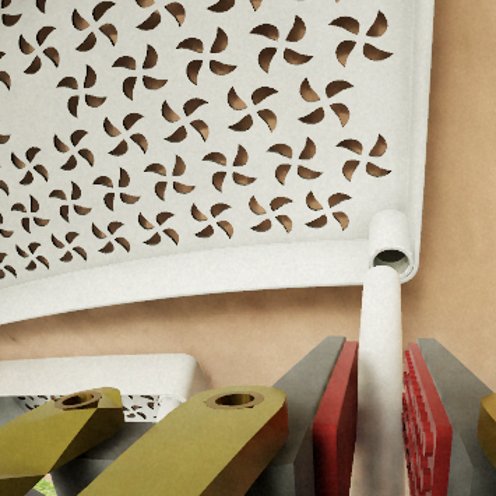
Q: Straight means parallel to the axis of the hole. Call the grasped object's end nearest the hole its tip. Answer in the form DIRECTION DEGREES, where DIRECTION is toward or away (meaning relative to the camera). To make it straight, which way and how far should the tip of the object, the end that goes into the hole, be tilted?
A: toward 5
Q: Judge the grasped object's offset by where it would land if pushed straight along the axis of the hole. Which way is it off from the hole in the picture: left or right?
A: Left
